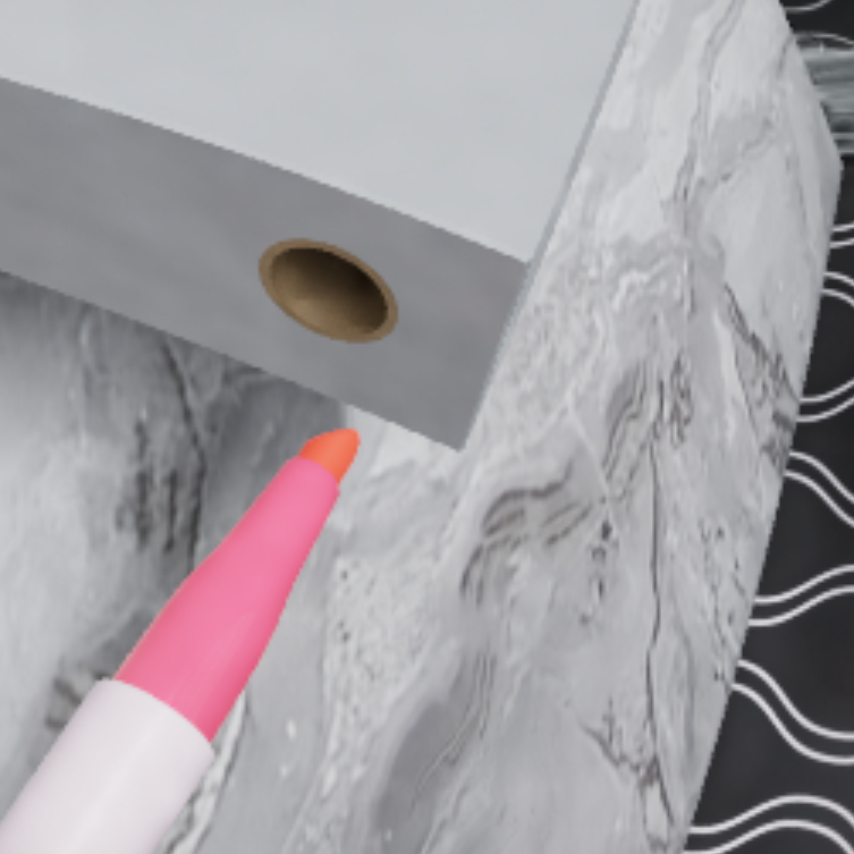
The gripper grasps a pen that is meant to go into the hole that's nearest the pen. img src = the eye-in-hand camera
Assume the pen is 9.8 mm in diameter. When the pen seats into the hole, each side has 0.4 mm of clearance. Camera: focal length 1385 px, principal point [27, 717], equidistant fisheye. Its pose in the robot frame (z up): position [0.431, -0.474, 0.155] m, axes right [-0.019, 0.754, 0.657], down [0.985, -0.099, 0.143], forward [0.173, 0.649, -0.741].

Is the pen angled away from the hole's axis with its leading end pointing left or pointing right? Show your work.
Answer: Leading end at [342, 430]
30 mm back along its center line: [132, 752]
If it were straight, that would be at [172, 773]
The difference has a component of 44.5 px left
At about 14.61 px/mm, that's 44.5 / 14.61 = 3.0 mm
Its rear end leans asin(3.0 / 30) = 6° that way, so its leading end points right
Answer: Right
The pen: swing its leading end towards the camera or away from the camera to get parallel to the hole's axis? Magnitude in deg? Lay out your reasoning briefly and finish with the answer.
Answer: If it were straight, the pen would be seen about 59° from end-on
It's seen about 60° from end-on
Its rear end leans 60 - 59 = 1° away from the camera, so its leading end points towards the camera
Answer: 1° away
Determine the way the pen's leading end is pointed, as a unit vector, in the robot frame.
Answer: [-0.76, 0.64, 0.08]
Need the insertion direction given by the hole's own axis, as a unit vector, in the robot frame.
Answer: [-0.80, 0.60, 0.00]
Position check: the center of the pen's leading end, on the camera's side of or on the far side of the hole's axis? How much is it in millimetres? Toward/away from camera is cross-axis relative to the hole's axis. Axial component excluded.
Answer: 2.9 mm to the camera's side
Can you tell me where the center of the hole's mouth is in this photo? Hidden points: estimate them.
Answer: [327, 292]
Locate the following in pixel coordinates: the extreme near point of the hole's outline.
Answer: [343, 257]
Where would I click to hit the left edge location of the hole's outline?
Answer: [270, 264]
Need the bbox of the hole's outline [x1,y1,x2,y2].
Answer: [269, 247, 387, 335]
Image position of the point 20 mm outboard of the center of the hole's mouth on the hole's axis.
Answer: [229, 482]
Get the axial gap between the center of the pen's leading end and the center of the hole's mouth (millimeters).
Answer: 13.1
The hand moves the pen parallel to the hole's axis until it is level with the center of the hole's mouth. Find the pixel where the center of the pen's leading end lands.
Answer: [401, 306]
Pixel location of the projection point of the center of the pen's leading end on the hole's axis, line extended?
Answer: [265, 413]
